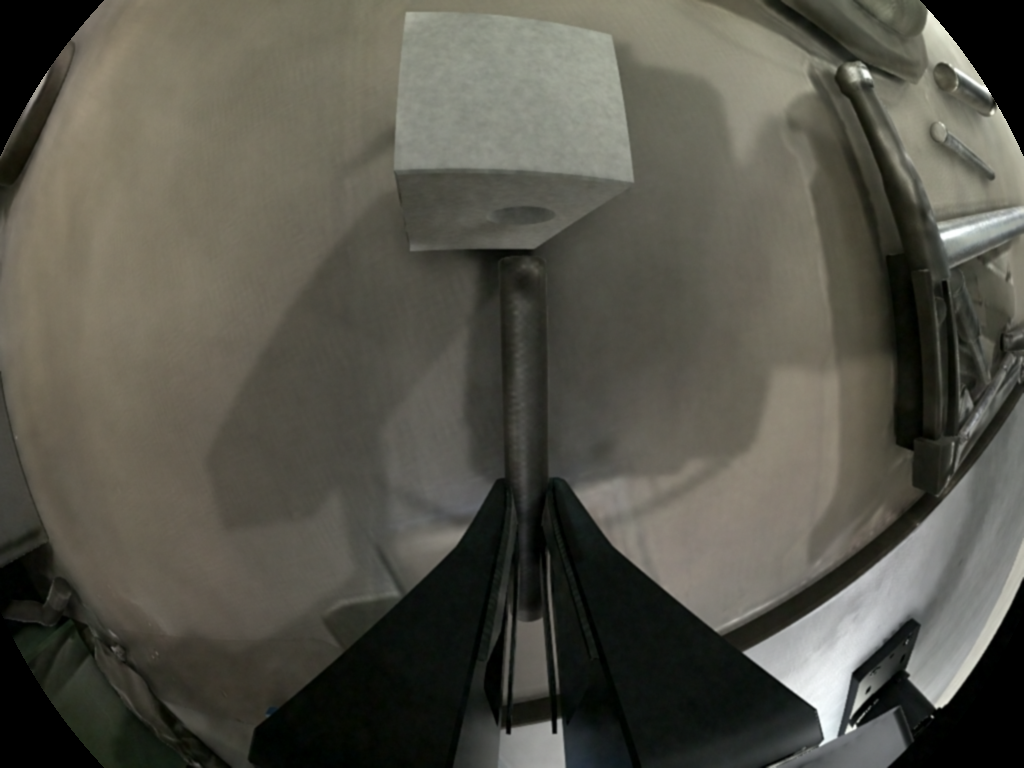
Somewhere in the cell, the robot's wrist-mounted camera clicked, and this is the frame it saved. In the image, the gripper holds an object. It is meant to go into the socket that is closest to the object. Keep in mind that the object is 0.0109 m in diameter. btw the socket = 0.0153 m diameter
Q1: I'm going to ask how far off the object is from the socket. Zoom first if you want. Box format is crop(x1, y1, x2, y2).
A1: crop(410, 140, 670, 400)
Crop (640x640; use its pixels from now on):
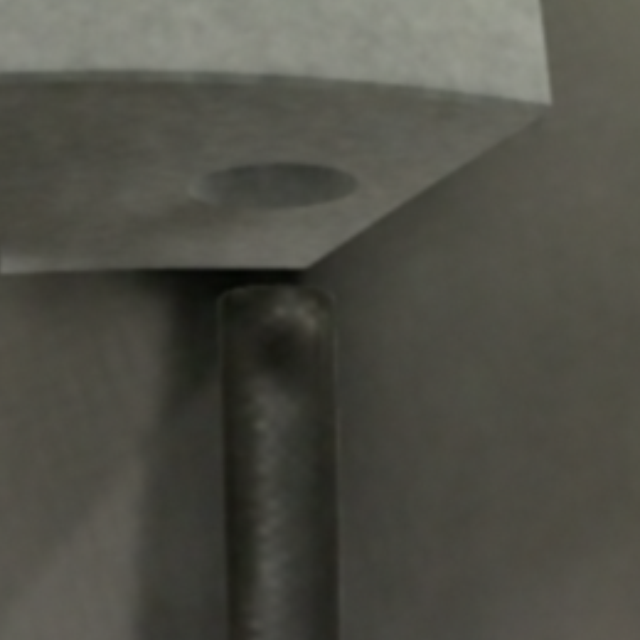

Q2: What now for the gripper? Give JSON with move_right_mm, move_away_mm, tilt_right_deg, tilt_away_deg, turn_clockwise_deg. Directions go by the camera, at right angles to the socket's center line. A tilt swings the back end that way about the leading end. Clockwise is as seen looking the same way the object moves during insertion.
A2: {"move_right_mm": 0.2, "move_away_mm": -4.3, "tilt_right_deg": 1, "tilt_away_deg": 0, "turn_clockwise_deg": 0}

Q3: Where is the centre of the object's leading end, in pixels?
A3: (276, 293)

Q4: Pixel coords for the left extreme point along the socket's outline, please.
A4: (187, 192)

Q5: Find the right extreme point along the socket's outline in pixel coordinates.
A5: (359, 185)

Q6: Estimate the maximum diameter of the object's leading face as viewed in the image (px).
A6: 117

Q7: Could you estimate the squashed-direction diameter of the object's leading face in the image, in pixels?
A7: 19

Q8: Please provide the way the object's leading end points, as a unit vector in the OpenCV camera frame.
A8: [-0.03, -0.99, -0.15]

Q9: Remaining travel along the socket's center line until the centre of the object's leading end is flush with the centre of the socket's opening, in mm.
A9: 9.1 mm

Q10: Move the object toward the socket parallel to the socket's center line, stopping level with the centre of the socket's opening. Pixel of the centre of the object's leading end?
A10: (272, 200)
